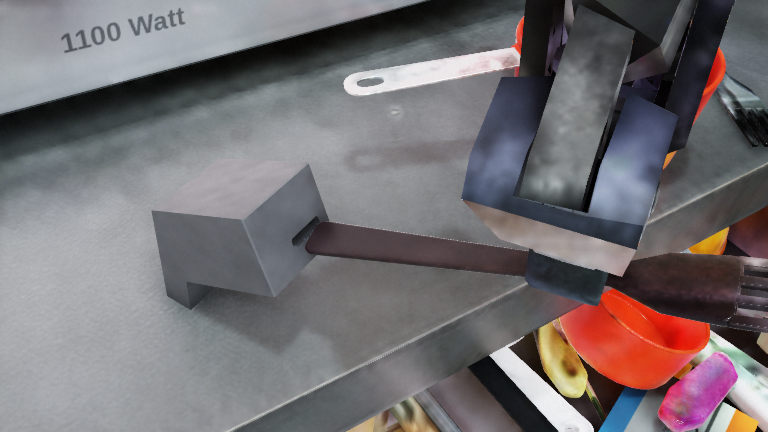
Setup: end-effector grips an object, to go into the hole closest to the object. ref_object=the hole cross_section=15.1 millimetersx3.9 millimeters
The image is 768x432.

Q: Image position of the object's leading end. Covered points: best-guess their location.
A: (311, 236)
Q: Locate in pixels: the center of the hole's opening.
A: (306, 232)
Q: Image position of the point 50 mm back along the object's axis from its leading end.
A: (450, 254)
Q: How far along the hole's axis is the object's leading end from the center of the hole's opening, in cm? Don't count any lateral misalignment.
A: 0.37 cm
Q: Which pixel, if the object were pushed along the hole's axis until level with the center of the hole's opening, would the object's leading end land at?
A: (303, 235)
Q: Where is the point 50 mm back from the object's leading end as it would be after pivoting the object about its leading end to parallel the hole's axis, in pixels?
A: (440, 251)
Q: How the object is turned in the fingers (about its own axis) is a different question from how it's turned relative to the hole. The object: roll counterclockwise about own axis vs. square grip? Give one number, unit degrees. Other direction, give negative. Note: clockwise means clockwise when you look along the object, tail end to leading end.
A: 1.8
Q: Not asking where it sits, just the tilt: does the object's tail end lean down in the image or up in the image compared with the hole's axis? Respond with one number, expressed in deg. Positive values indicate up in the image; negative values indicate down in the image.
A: -0.6
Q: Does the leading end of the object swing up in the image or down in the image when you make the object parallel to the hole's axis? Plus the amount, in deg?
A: Down, 0.6°
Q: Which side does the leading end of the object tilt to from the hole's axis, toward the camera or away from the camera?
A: Toward
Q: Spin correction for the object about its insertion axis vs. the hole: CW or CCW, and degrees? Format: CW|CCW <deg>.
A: CW 12.0
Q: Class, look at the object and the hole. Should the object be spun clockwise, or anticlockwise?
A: clockwise
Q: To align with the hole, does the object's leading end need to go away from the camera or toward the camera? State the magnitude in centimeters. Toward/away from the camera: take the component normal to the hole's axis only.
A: Away, 0.14 cm
